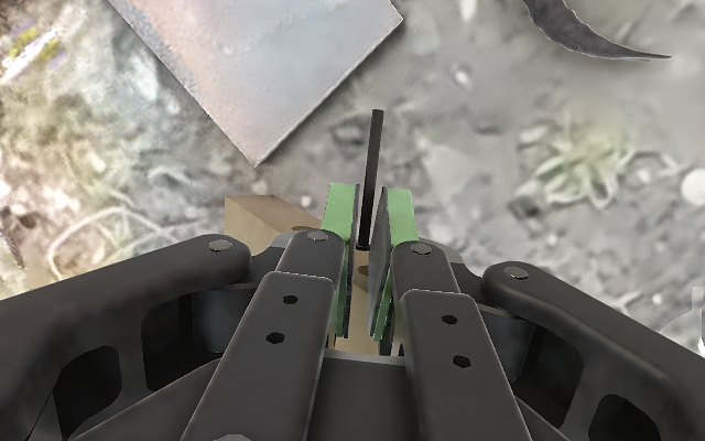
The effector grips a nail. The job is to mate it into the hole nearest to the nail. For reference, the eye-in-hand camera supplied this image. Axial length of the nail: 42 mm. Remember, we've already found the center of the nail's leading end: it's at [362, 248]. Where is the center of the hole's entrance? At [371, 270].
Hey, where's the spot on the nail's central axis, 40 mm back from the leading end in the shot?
[377, 116]
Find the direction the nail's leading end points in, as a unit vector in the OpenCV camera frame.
[-0.10, 0.97, 0.21]
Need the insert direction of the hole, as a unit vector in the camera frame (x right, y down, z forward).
[-0.10, 0.96, 0.25]
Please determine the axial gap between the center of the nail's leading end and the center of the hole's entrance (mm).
12 mm
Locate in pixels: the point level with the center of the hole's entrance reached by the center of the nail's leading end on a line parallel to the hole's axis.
[358, 285]
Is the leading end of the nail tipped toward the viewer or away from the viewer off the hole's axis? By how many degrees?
Toward, 2°
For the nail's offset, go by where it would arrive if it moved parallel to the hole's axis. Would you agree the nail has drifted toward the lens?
Yes
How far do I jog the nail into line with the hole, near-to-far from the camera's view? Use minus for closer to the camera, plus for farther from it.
+14 mm
